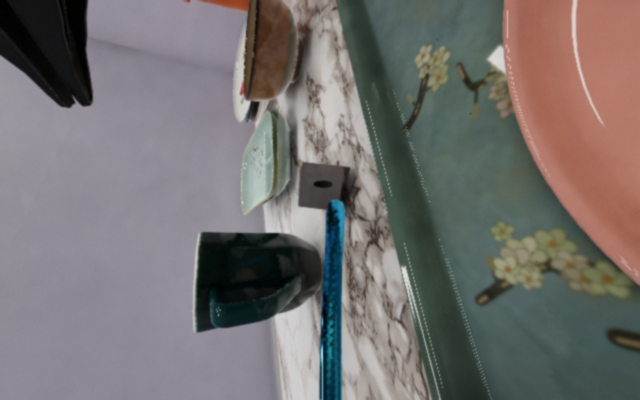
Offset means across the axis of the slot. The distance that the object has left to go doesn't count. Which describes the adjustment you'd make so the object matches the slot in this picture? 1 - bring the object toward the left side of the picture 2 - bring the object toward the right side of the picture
1
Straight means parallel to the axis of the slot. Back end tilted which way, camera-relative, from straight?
Away from the camera.
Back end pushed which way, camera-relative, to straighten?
Toward the camera.
